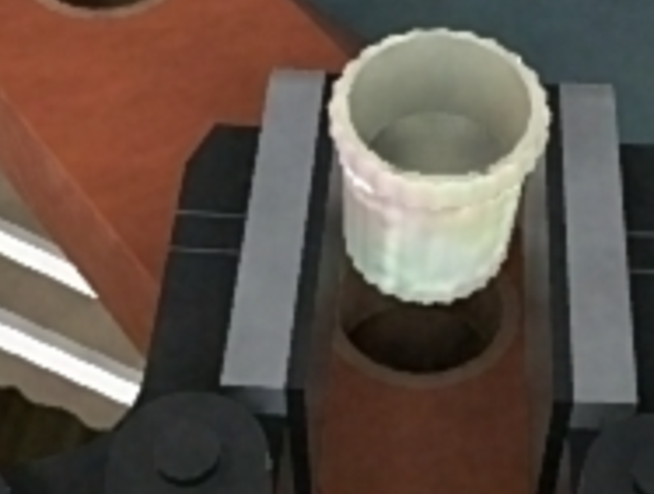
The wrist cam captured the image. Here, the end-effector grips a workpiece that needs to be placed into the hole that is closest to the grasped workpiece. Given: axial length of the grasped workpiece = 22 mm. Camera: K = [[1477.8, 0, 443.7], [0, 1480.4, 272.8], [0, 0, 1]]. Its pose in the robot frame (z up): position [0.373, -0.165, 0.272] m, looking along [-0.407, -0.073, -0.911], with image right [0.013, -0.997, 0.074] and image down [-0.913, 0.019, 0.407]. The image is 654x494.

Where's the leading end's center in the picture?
(425, 245)
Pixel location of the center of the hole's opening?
(418, 305)
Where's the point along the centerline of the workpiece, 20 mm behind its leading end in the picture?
(432, 115)
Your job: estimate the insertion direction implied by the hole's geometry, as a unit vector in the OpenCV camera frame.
[-0.05, 0.62, 0.79]
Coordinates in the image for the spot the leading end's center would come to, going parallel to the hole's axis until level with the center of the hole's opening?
(421, 318)
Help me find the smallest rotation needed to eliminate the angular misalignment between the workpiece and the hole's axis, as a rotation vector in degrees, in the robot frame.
[0, 3, -1]
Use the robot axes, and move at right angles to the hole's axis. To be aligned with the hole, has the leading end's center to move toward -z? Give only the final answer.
yes
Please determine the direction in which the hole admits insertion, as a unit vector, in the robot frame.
[-0.88, 0.00, -0.47]
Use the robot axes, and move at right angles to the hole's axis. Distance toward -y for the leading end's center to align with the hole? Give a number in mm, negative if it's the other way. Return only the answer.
0
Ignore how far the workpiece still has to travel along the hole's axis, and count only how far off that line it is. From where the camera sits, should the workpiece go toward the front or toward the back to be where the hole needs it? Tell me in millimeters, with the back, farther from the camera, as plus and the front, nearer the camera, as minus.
+2 mm
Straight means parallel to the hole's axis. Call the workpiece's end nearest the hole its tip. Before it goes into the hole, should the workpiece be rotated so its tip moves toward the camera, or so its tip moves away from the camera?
It should be rotated so its tip moves toward the camera.
